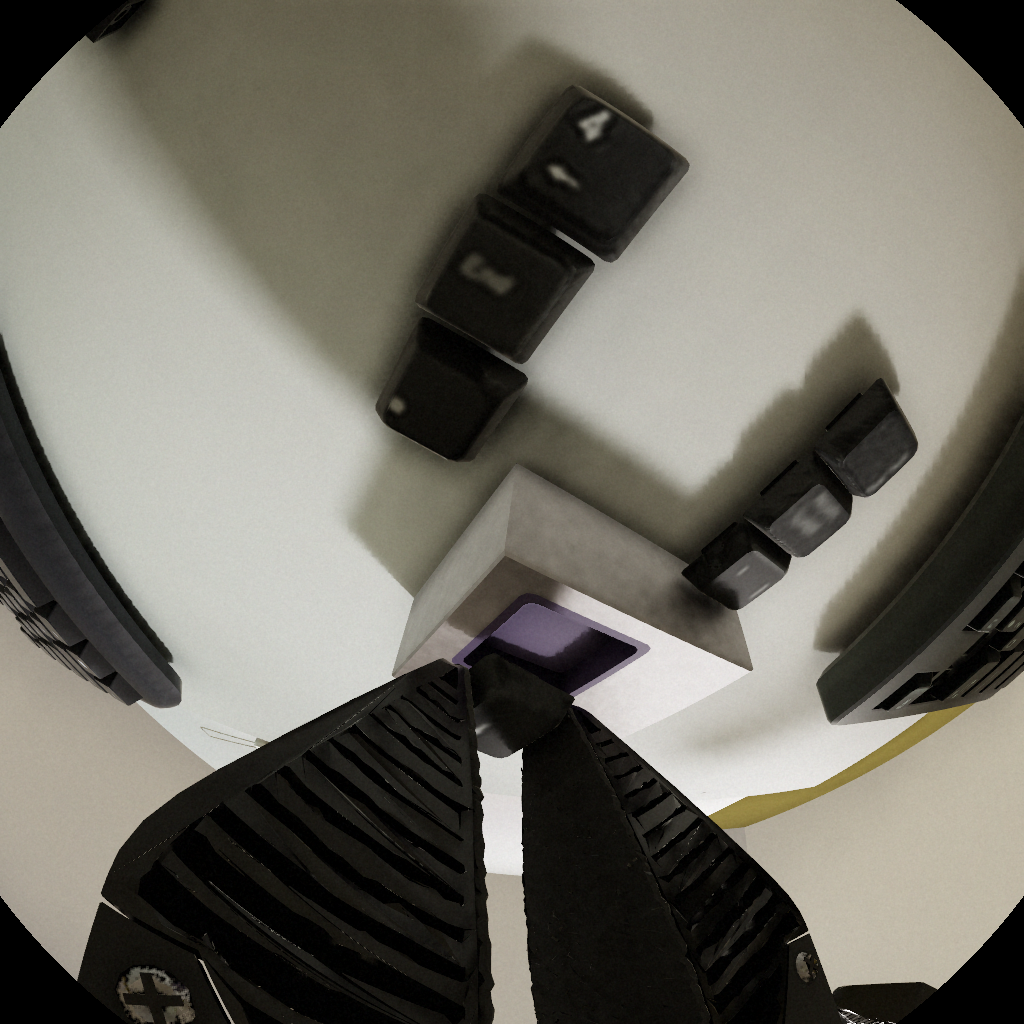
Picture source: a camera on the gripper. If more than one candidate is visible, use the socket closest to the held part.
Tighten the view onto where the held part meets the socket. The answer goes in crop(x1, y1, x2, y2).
crop(190, 390, 690, 890)
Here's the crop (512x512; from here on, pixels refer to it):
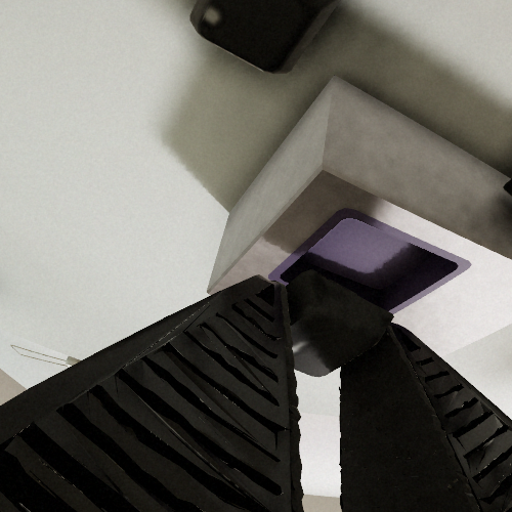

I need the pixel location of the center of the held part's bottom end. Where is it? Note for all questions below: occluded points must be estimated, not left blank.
(315, 297)

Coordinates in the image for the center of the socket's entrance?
(366, 274)

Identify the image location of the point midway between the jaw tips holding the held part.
(314, 312)

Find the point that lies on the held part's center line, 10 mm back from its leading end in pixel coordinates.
(316, 347)

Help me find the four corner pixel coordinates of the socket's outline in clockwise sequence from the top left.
(276, 278), (347, 215), (462, 265), (380, 316)

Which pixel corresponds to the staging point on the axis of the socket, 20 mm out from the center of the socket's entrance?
(361, 381)

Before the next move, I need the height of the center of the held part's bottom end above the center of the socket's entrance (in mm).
6.8 mm

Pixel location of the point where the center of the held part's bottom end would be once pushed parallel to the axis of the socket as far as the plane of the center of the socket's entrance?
(319, 263)

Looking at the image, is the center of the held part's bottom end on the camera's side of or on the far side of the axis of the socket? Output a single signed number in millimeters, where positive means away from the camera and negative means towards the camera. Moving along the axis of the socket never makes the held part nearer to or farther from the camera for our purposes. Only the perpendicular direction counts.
-2.2

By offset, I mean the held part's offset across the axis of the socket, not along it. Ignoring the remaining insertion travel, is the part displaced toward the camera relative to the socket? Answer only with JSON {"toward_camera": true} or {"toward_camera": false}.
{"toward_camera": true}

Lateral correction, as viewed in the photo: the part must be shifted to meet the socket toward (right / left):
Right

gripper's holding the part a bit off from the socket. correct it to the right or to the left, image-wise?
to the right

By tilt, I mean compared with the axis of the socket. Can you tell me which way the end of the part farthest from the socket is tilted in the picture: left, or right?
Right

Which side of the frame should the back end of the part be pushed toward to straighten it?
Left

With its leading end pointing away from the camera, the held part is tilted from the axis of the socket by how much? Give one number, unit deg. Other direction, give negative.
+12

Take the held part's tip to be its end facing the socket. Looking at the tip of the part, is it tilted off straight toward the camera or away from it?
Away

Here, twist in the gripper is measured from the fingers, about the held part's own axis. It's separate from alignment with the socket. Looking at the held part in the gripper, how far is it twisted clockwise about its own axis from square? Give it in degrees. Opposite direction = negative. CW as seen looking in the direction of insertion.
+10

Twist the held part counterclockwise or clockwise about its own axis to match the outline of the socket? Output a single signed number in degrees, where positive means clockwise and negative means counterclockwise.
-9
